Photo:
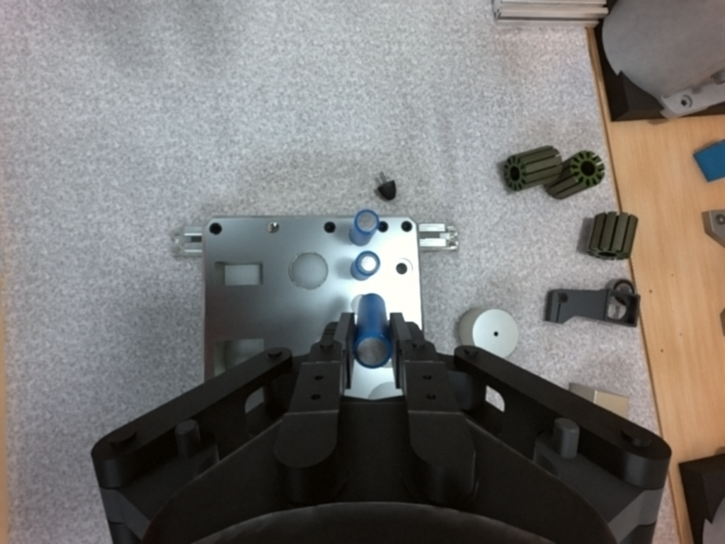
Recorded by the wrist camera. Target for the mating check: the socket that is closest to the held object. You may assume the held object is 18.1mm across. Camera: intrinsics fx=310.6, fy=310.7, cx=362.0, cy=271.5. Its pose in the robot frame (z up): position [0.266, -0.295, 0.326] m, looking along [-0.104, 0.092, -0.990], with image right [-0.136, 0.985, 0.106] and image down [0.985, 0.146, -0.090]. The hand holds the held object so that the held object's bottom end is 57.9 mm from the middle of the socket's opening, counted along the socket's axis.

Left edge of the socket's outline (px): [351, 305]
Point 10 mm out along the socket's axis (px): [364, 305]
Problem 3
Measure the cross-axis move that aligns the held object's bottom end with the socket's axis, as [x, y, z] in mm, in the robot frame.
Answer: [0.8, 0.3, 0.0]
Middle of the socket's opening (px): [362, 305]
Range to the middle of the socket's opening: 26.1 cm
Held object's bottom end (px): [372, 305]
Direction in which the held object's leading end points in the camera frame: [0.03, -0.22, 0.97]
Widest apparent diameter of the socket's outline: 22 px
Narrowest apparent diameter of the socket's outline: 22 px
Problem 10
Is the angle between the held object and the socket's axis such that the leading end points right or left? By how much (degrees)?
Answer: Right, 7°
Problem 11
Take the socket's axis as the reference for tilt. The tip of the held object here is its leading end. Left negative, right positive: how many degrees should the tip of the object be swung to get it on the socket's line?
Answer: -7°
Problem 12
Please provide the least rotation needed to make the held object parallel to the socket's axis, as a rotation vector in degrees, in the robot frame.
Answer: [-5, -19, 0]
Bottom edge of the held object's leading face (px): [372, 318]
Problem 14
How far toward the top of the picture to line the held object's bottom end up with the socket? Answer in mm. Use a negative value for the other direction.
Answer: -1
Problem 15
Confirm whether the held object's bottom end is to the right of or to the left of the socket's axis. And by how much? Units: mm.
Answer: 0 mm
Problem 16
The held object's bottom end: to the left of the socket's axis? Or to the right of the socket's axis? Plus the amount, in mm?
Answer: 0 mm
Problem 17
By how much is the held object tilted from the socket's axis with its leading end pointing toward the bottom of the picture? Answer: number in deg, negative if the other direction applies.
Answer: -18
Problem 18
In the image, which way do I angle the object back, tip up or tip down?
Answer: Tip down
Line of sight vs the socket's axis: 6°
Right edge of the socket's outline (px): [373, 305]
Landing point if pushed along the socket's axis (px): [362, 304]
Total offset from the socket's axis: 1 mm
